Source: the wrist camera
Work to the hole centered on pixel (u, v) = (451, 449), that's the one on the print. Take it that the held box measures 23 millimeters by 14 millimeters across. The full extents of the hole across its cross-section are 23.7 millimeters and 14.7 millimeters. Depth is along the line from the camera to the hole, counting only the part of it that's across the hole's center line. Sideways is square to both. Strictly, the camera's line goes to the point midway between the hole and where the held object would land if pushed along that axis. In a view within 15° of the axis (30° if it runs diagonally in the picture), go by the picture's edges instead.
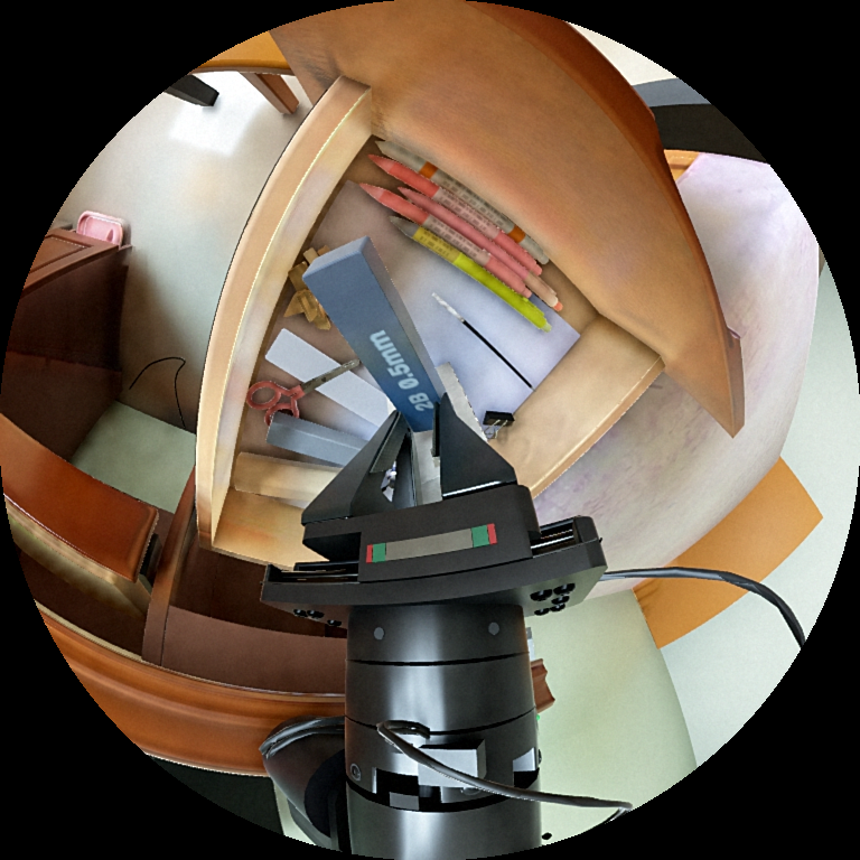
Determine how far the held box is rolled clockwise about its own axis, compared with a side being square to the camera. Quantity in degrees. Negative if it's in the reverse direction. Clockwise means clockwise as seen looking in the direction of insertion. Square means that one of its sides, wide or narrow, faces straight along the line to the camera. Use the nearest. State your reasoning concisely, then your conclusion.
Across its leading end, its midline runs from (414, 423) to (454, 416)
Square to the camera, that would run from (416, 430) to (451, 409)
So it's rolled about 27° clockwise
Answer: 27
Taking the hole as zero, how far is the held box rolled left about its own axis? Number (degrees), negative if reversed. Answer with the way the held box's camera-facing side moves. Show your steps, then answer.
Across its leading end, its midline runs from (414, 423) to (454, 416)
Matched to the hole, that would run from (415, 428) to (453, 411)
So it's rolled about 18° left
Answer: 18
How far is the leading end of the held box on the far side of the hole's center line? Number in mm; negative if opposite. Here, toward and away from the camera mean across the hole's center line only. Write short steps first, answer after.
Leading end at (433, 419), hole at (451, 449)
Gap along the axis ≈ 12.8 mm
Pushed straight in, it lands at (443, 434)
Its miss has a component of 17.5 px to the far side
Scale that way ≈ 1.25 px/mm
Offset = 17.5 / 1.25 = 14.0 mm
Answer: 14.0
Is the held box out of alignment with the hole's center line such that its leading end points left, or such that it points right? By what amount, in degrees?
left, 1°
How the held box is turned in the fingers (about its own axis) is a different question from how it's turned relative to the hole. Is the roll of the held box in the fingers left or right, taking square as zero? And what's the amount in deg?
left, 8°
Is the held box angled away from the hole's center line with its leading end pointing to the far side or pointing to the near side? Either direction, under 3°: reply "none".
far side
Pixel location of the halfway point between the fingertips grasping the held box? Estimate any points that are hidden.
(426, 412)
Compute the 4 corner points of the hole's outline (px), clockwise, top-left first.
(430, 449), (467, 431), (475, 449), (435, 468)
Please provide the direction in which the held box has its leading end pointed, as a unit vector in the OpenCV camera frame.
[0.33, 0.51, 0.80]
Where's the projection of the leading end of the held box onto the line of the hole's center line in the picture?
(442, 434)
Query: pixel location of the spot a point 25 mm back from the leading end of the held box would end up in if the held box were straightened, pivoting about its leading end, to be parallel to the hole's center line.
(413, 387)
